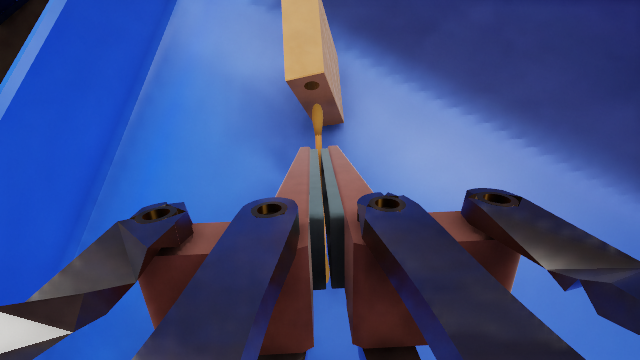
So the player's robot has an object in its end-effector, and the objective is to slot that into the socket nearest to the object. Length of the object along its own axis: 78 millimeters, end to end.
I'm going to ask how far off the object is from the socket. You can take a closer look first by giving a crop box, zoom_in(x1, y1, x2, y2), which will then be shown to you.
zoom_in(250, 70, 360, 180)
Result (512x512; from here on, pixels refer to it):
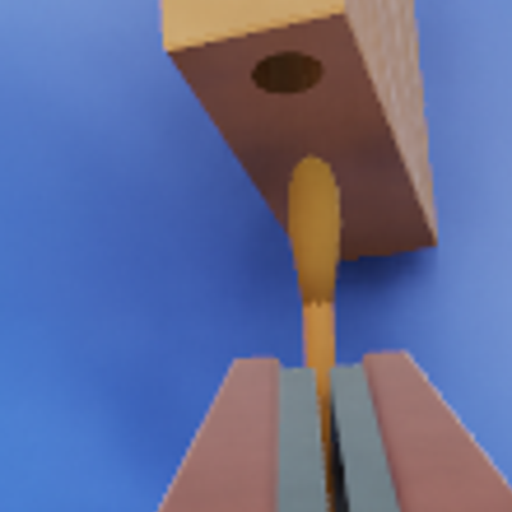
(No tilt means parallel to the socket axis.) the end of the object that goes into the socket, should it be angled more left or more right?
left
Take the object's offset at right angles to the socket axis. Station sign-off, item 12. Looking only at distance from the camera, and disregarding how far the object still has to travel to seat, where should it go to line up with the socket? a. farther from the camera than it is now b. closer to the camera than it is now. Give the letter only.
b
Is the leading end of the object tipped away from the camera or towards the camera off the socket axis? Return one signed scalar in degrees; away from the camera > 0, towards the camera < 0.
-15
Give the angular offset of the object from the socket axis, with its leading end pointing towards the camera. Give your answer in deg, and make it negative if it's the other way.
+15
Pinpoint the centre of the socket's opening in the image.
(287, 73)
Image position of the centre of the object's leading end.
(311, 158)
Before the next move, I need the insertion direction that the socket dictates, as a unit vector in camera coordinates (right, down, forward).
[-0.07, -0.97, 0.23]
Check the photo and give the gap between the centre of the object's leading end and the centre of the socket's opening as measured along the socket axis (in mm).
3.2 mm
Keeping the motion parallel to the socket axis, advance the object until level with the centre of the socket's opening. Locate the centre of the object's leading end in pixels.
(309, 126)
